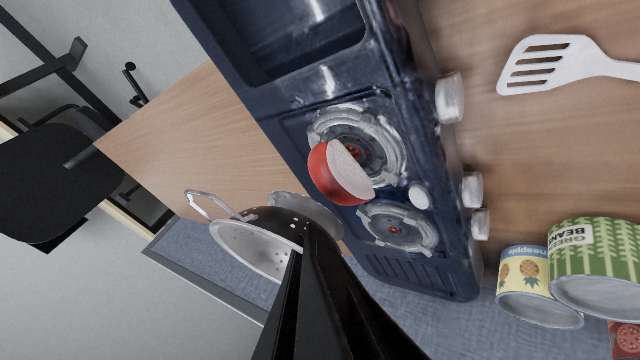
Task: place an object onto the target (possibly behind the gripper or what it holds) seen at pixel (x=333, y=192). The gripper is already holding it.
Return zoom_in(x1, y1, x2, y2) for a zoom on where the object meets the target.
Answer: zoom_in(240, 160, 390, 310)
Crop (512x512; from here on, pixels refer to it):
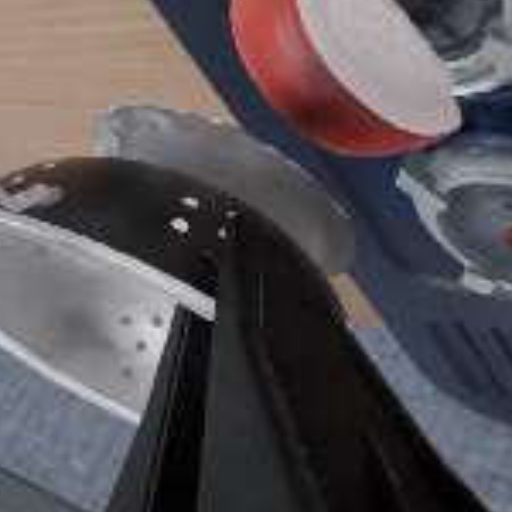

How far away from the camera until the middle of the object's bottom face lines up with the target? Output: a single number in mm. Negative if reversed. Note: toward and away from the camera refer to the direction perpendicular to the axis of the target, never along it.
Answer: -7.5

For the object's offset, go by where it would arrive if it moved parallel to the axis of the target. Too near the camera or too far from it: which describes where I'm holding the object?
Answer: Too far from it.

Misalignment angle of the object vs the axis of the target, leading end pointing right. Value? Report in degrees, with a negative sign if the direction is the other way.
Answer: -4.3

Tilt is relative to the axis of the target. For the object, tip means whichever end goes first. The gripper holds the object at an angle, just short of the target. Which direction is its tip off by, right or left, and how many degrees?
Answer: Left, 4.3 degrees

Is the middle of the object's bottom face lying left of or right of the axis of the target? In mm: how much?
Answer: Left, 8.1 mm

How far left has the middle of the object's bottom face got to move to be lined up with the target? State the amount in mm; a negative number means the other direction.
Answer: -8.1

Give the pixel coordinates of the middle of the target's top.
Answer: (317, 111)

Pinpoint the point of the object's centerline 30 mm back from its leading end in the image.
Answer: (153, 325)

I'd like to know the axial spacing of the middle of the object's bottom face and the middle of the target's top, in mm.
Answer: 25.4 mm

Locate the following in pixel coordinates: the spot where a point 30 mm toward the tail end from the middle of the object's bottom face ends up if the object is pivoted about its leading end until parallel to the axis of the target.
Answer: (143, 320)

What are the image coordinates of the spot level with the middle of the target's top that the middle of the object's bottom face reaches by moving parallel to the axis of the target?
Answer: (277, 106)

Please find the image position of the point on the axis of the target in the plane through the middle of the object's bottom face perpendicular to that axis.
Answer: (262, 204)
